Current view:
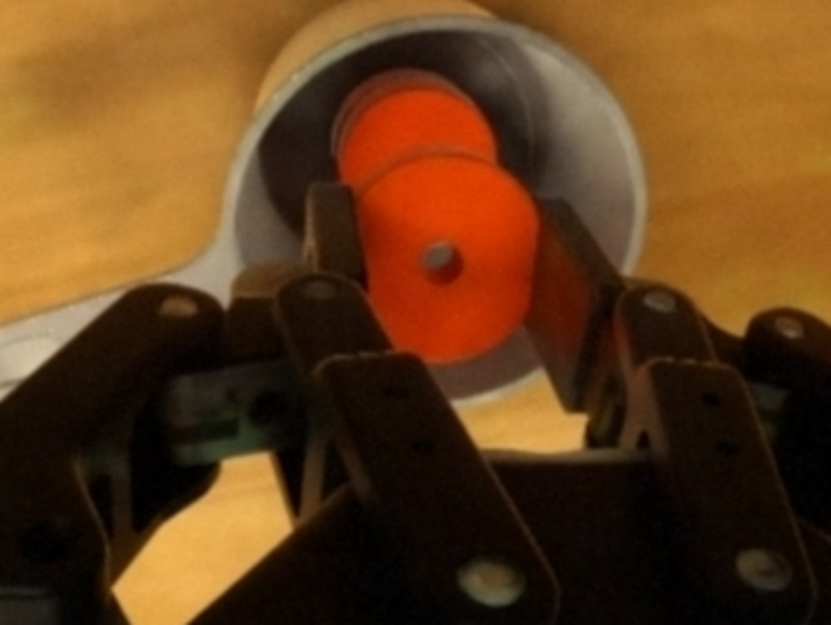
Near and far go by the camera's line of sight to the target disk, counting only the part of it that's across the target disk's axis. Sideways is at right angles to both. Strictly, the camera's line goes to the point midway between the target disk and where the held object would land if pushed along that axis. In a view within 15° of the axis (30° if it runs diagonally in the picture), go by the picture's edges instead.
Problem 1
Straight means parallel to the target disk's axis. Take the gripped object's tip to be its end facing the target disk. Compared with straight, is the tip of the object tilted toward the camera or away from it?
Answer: The tip is tilted 10° away from the camera.
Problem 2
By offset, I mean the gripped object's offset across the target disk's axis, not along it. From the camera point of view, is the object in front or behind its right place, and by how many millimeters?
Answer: In front, 6.9 mm
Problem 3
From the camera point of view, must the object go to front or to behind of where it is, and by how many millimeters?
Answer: To behind, 6.9 mm
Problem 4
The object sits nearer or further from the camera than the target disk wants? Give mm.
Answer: Nearer, 6.9 mm.
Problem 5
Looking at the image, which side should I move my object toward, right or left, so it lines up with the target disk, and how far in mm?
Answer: Right, 3.3 mm
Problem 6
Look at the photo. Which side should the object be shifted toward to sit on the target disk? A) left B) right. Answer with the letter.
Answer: B
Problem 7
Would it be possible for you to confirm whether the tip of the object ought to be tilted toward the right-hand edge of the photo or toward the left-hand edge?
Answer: It ought to be tilted toward the right-hand edge.
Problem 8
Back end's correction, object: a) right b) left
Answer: b
